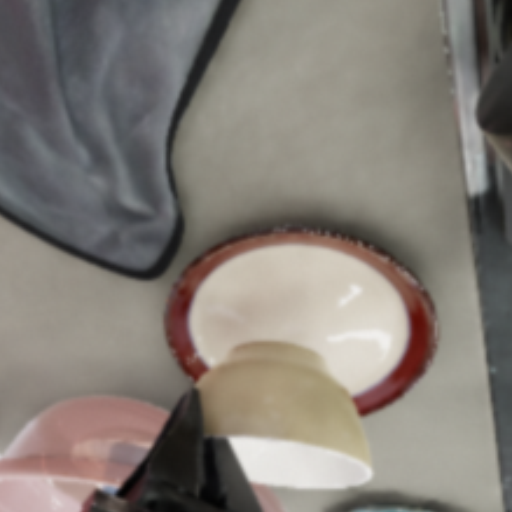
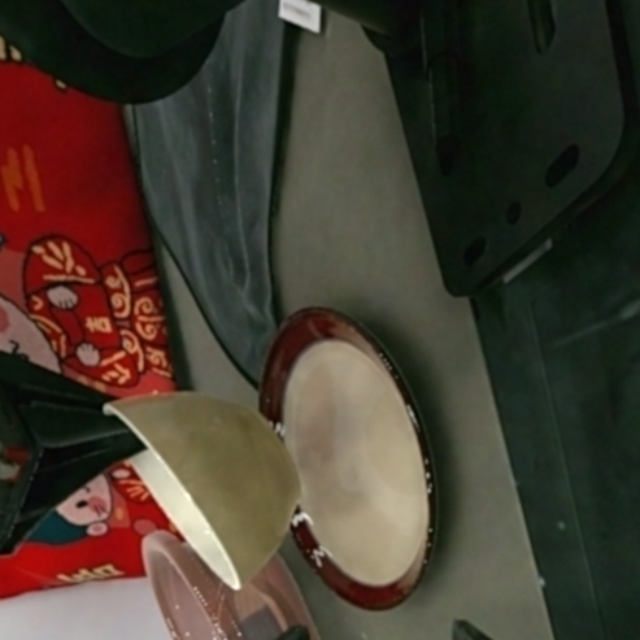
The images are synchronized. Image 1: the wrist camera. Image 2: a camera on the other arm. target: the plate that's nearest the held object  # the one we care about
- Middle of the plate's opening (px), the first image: (291,351)
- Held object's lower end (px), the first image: (275,367)
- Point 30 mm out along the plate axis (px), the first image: (288,381)
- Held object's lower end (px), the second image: (267,456)
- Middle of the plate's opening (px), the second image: (328,481)
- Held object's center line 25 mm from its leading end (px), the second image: (234,474)
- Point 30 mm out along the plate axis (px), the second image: (291,491)
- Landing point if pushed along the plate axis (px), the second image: (317,445)
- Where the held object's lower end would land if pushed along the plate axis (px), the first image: (280,328)

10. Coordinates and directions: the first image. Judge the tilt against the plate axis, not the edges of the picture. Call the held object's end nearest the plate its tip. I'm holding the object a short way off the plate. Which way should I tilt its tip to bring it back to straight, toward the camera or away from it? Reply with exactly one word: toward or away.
away

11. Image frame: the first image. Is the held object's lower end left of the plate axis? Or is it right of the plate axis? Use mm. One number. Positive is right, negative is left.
-10

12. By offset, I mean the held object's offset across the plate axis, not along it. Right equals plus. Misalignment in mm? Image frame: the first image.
-10 mm

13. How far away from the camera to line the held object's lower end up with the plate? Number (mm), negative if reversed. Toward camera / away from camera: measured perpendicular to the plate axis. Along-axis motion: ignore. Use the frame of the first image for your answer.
23

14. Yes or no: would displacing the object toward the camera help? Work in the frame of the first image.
No
